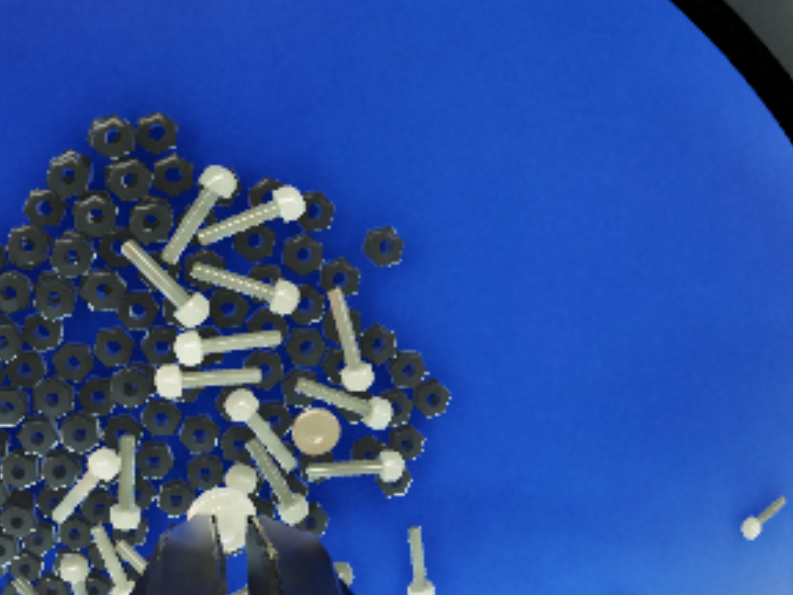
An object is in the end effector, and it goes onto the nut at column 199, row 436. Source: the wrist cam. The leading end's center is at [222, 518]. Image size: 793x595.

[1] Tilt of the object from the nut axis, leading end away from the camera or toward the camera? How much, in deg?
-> 1° away

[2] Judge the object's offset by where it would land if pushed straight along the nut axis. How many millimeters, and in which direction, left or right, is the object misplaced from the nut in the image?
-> 2.1 mm, right

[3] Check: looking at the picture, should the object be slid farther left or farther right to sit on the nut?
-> Farther left

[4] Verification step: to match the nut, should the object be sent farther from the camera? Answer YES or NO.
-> NO

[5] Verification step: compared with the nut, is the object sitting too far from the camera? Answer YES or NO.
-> YES
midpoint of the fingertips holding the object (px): [223, 534]
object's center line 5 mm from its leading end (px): [224, 532]
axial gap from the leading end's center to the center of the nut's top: 26.3 mm
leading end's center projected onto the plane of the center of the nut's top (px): [212, 458]
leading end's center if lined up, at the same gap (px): [206, 493]
